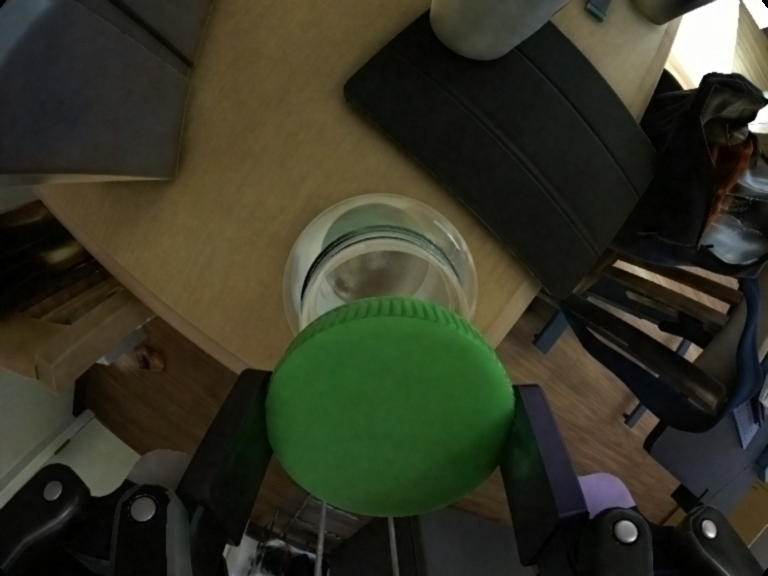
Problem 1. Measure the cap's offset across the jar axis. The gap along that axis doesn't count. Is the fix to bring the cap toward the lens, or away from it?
Toward the lens, 16 mm.
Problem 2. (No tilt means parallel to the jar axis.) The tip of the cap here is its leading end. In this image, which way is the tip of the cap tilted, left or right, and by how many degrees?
Right, 4 degrees
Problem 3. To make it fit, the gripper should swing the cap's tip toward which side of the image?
Left
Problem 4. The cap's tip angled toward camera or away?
away
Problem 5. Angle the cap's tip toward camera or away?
toward
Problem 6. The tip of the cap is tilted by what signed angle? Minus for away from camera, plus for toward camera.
-2°
